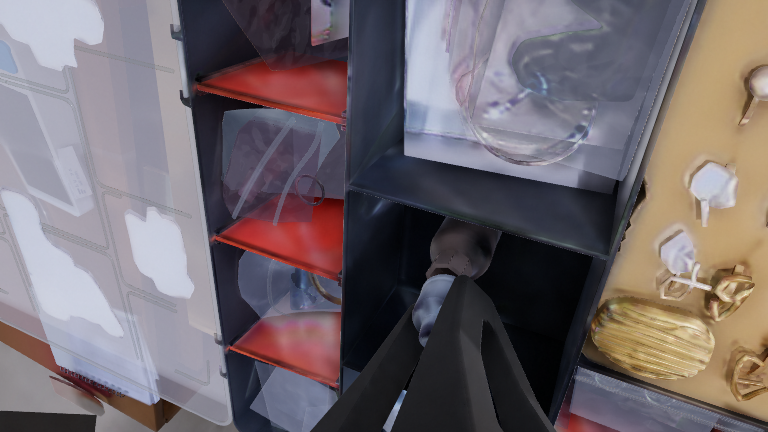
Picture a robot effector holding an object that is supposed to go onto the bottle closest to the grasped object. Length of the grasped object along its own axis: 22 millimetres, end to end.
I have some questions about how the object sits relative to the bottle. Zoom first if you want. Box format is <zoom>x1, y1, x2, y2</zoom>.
<zoom>390, 240, 490, 340</zoom>
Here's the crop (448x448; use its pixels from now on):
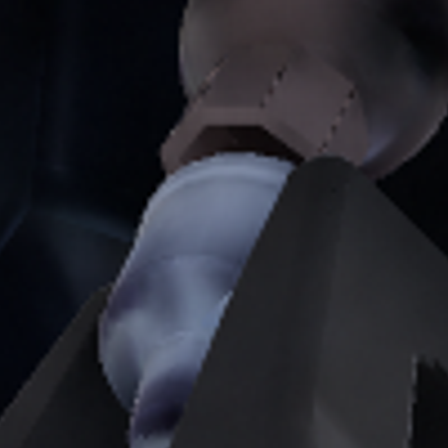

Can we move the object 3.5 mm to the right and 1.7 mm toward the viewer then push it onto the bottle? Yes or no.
No. That move goes the wrong way. Tilt the object's back end 4.9° away from the viewer, pivoting on its leading end. Shift the object 3.5 mm to the left and 1.7 mm toward the viewer. Then slide it straight on.
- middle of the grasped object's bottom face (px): (264, 258)
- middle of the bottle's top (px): (246, 181)
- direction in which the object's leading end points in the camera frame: [0.35, -0.41, 0.84]
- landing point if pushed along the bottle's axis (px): (282, 223)
